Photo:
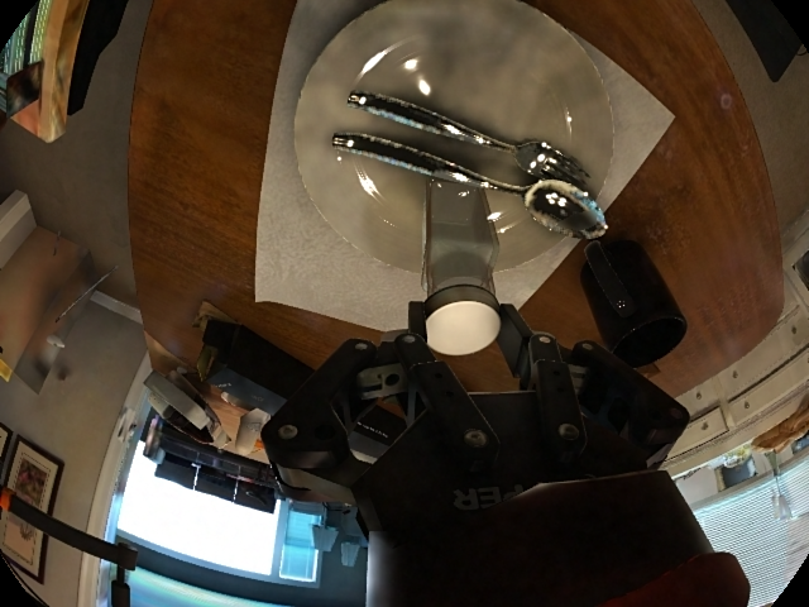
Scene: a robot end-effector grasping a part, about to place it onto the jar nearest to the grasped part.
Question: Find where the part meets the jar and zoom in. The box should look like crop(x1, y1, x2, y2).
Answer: crop(400, 250, 540, 390)
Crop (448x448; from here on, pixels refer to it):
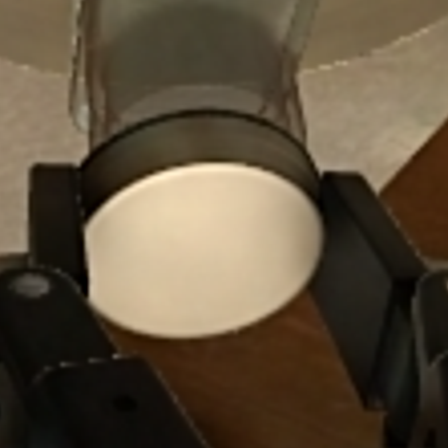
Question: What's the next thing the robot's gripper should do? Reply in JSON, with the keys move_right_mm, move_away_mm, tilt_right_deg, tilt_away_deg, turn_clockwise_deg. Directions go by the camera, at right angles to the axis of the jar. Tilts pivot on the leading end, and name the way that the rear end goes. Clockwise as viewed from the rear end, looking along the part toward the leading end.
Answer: {"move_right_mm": 1.9, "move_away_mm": -3.5, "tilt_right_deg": -5, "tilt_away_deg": 5, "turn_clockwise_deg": 0}
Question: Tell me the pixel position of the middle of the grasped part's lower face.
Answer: x=191, y=208
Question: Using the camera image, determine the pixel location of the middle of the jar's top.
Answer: x=198, y=152
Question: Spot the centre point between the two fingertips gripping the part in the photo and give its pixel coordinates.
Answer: x=190, y=215
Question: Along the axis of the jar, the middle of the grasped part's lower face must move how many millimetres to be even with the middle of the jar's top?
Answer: 9.1 mm
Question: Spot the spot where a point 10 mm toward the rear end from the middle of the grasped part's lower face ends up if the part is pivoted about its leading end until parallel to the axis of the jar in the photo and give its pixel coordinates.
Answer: x=194, y=256
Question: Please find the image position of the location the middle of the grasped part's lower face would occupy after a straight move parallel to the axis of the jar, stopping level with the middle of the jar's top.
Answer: x=188, y=167
